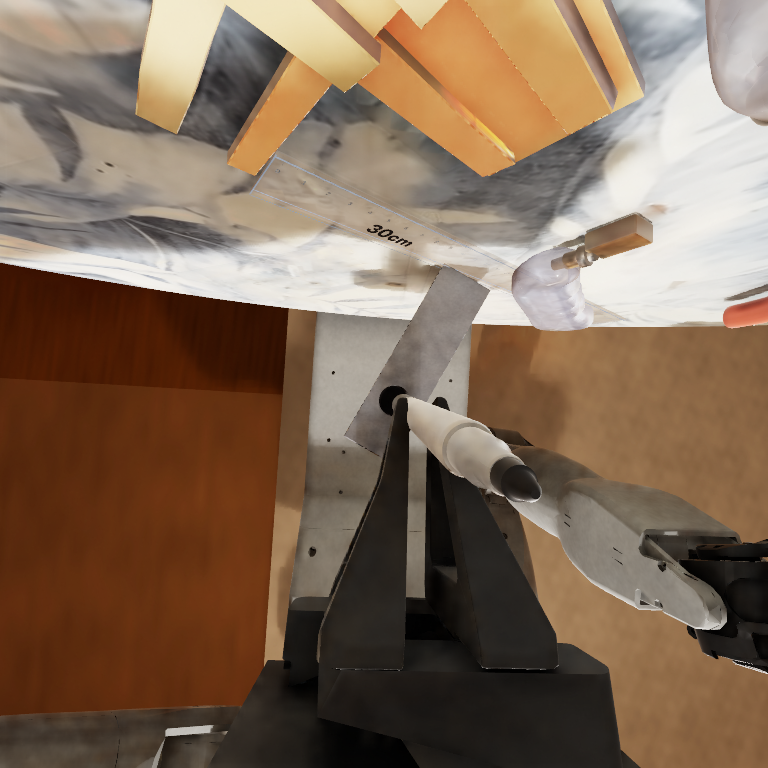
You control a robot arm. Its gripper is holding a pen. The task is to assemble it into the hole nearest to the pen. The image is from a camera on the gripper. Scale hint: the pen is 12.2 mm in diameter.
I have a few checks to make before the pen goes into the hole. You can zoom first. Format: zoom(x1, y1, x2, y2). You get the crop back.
zoom(330, 370, 430, 470)
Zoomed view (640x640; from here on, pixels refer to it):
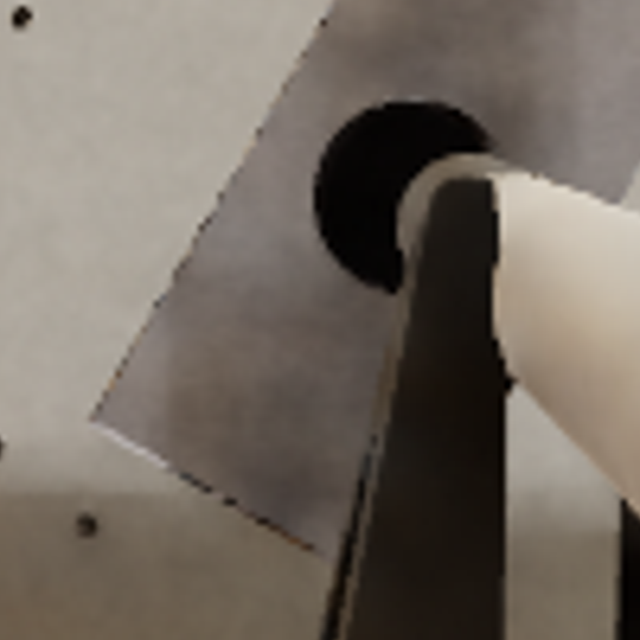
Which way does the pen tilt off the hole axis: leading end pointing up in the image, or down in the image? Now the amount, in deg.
2 degrees up
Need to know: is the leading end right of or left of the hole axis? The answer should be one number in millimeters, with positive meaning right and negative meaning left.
4
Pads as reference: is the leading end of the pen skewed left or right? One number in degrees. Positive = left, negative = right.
0
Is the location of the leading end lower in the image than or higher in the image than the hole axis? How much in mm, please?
2 mm lower
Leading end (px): (465, 224)
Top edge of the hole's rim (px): (412, 97)
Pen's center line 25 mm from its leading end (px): (503, 249)
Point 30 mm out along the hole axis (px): (439, 205)
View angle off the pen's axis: 8 degrees
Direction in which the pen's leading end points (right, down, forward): [-0.06, -0.02, 1.00]
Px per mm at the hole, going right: 11.1
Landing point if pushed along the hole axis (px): (455, 220)
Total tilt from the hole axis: 3 degrees
